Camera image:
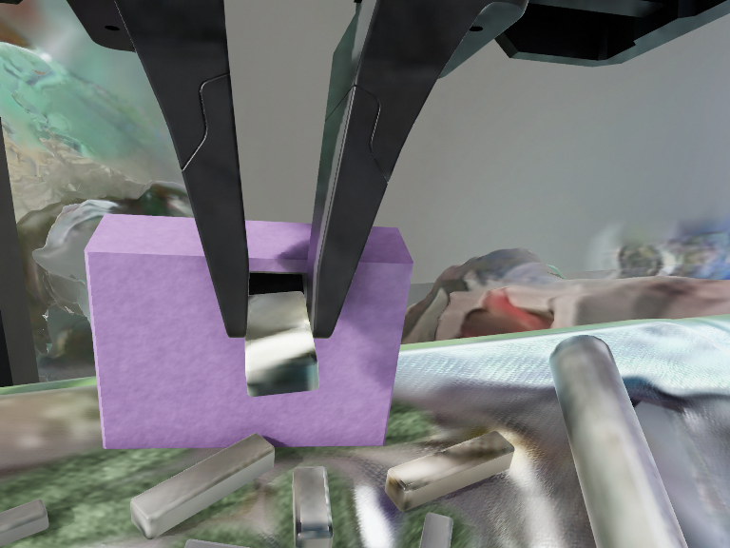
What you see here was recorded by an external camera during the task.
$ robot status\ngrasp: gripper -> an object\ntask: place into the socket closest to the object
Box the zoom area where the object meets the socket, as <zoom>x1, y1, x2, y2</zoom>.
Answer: <zoom>150, 190, 380, 420</zoom>
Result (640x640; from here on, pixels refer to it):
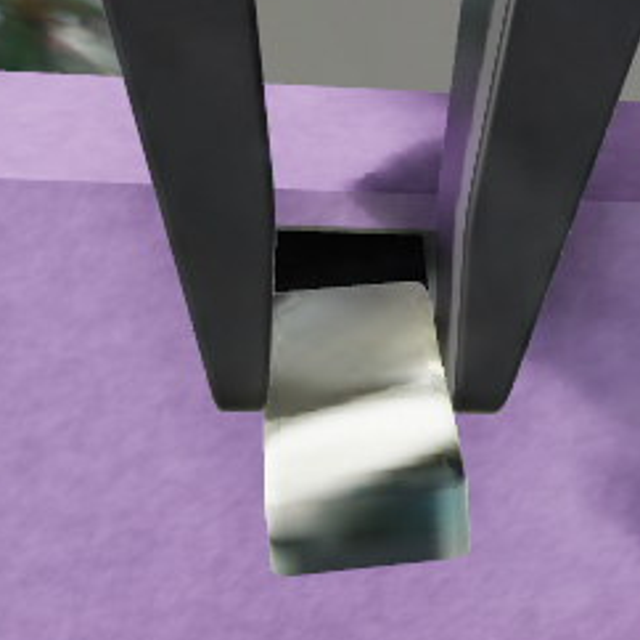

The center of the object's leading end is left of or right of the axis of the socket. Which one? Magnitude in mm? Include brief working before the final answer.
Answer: Leading end at (347, 318), socket at (342, 281)
Gap along the axis ≈ 9.2 mm
Pushed straight in, it lands at (345, 267)
Its miss has a component of 3.9 px right
Scale that way ≈ 11.11 px/mm
Offset = 3.9 / 11.11 = 0.4 mm
Final answer: Right, 0.4 mm

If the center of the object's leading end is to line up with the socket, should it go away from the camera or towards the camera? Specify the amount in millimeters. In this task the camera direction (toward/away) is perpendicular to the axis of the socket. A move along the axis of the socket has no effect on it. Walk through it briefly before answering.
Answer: Leading end at (347, 318), socket at (342, 281)
Gap along the axis ≈ 9.2 mm
Pushed straight in, it lands at (345, 267)
Its miss has a component of 14.3 px towards the camera
Scale that way ≈ 9.69 px/mm
Offset = 14.3 / 9.69 = 1.5 mm
Final answer: Away, 1.5 mm

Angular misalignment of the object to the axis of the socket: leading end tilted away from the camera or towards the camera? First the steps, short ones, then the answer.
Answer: If it were straight, the object would be seen about 30° from end-on
It's seen about 26° from end-on
Its back end leans 30 - 26 = 4° towards the camera, so its leading end points away from the camera
Final answer: Away

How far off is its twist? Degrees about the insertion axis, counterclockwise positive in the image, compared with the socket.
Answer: +6

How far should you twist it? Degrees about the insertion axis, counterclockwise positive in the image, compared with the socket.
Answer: -6

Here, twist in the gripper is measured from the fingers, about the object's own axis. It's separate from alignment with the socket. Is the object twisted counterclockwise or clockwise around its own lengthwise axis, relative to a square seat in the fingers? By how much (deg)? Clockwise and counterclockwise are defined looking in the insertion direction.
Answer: Counterclockwise, 7°

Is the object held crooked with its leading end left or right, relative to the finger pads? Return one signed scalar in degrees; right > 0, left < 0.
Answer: 1
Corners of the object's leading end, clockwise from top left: (261, 289), (426, 275), (430, 347), (268, 361)
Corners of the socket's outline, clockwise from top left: (247, 228), (440, 235), (433, 332), (244, 327)
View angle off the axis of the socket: 29°
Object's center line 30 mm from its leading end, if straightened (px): (353, 530)
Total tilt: 5°
